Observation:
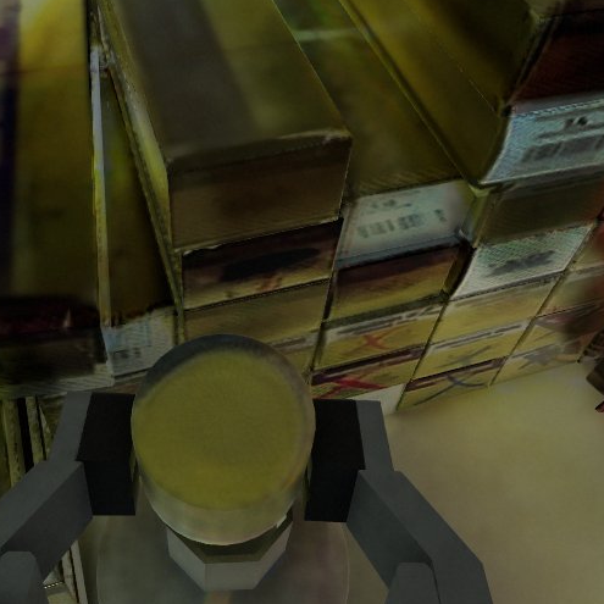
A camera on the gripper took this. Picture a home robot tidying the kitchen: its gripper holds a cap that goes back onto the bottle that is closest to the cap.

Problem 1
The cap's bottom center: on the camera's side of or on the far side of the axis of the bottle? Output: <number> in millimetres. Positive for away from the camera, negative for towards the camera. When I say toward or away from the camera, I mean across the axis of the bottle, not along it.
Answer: 4.8
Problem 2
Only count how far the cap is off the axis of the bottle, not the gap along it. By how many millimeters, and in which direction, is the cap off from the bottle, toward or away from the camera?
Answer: 4.8 mm away from the camera
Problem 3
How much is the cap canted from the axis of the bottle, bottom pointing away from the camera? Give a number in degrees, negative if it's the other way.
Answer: 3
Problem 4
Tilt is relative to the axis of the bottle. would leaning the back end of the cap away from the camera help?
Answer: yes
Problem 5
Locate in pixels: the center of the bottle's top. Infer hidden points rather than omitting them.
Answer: (228,496)
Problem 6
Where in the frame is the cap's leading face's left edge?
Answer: (140,455)
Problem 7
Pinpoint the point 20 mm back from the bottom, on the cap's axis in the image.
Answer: (223,422)
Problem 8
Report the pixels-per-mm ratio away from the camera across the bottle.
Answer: 4.8
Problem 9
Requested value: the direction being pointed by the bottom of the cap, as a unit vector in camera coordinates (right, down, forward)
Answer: [-0.03, 0.61, 0.79]
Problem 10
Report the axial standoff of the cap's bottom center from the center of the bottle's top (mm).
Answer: 7.2 mm
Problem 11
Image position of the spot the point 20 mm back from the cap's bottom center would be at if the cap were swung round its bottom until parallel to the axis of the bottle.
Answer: (224,416)
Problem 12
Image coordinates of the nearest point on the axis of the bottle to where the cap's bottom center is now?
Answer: (229,483)
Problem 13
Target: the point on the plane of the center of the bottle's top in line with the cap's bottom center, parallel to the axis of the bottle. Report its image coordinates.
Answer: (221,473)
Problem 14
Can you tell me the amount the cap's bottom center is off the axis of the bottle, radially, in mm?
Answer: 5.2 mm
